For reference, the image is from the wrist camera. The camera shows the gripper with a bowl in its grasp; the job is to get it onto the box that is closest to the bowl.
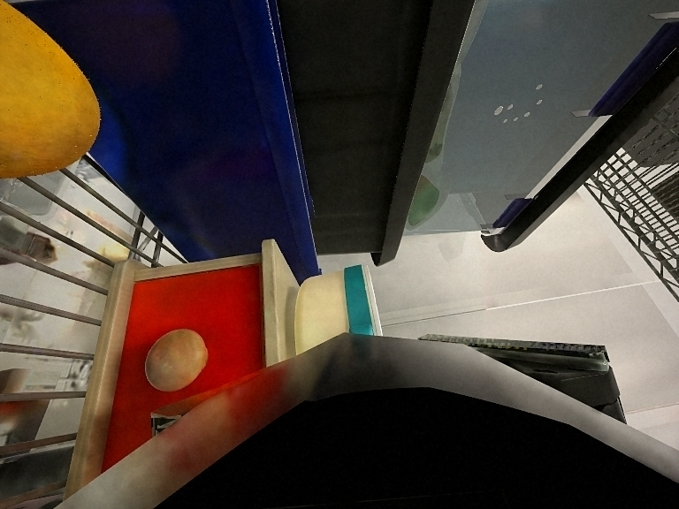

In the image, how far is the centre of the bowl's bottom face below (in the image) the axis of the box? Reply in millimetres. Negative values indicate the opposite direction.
-1.5

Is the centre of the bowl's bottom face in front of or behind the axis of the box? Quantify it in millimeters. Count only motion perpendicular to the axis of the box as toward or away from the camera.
Unclear from this view: somewhere between 5.0 mm in front and 19.0 mm behind. I'd look again from closer, or from another side.

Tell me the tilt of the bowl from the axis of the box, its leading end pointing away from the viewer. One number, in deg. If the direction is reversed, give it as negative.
+7.8

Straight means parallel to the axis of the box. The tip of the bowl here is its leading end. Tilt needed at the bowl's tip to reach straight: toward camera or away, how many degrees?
Toward, 7.8°
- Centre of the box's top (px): (298, 349)
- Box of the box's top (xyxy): [272, 233, 315, 506]
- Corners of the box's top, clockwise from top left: (272, 233), (302, 289), (315, 430), (287, 506)
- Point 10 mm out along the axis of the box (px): (309, 347)
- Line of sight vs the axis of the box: 81.4°
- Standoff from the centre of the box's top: 13.3 mm
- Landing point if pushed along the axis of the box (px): (297, 347)
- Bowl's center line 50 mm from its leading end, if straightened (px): (368, 336)
